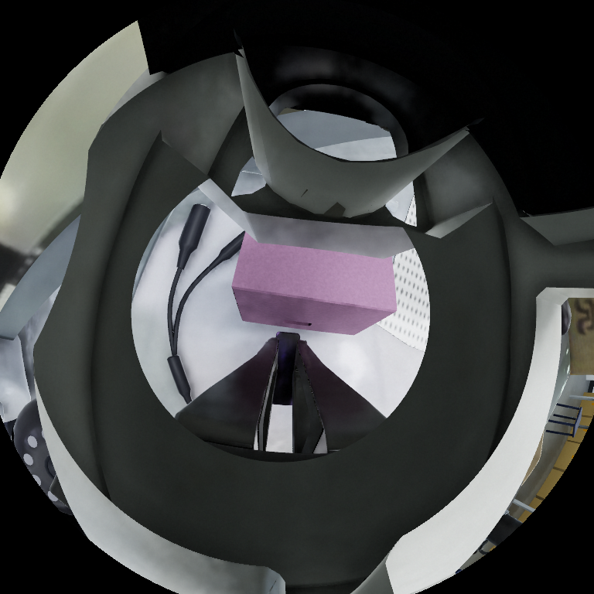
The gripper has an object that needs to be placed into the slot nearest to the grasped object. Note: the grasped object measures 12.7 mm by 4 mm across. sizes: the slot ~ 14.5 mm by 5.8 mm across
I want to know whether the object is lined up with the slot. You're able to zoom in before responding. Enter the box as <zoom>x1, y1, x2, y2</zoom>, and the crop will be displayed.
<zoom>240, 300, 390, 450</zoom>
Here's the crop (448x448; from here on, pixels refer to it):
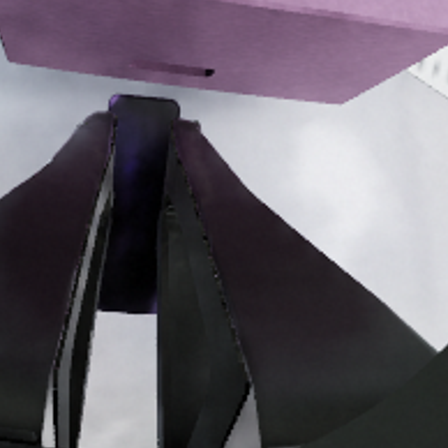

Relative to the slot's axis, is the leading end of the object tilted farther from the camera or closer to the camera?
closer

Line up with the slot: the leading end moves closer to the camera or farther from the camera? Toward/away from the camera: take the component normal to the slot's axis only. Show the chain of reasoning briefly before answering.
Leading end at (145, 96), slot at (172, 68)
Gap along the axis ≈ 4.8 mm
Pushed straight in, it lands at (148, 70)
Its miss has a component of 4.2 px farther from the camera
Scale that way ≈ 1.5 px/mm
Offset = 4.2 / 1.5 = 2.8 mm
Answer: closer

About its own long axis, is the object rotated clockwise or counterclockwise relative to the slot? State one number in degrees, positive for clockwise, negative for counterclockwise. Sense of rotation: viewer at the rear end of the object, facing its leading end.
-3

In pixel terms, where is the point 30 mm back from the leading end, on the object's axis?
(129, 264)
